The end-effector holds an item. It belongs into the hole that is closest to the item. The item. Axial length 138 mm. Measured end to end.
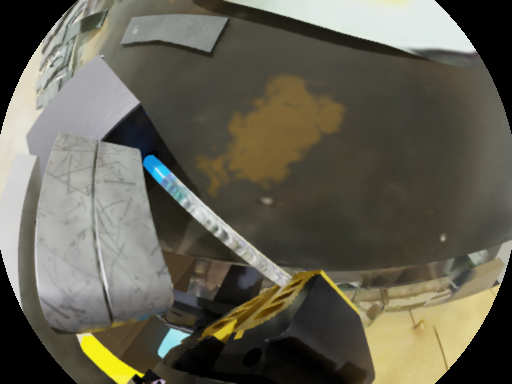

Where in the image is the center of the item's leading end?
(147, 158)
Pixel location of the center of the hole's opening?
(149, 159)
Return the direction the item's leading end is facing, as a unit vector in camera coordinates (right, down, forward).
[-0.72, -0.68, -0.15]
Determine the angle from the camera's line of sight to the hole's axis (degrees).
64°
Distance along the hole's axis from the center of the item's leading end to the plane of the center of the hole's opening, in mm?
2.2 mm
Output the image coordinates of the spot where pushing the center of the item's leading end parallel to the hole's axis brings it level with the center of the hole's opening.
(144, 155)
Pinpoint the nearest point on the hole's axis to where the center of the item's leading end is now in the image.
(151, 162)
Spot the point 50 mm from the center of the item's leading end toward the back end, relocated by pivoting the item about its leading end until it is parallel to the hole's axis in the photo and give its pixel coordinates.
(215, 231)
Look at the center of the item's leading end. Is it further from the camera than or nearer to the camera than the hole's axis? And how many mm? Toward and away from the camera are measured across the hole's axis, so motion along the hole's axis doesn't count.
nearer, 7.0 mm
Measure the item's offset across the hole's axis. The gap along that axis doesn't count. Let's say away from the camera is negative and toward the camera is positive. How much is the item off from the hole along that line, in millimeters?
+7.0 mm
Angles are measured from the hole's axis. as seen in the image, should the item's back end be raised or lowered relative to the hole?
it should be lowered.
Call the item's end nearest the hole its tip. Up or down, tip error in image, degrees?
Down 3°
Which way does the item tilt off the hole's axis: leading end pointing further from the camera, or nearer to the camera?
nearer
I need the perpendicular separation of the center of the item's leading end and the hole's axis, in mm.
7.0 mm
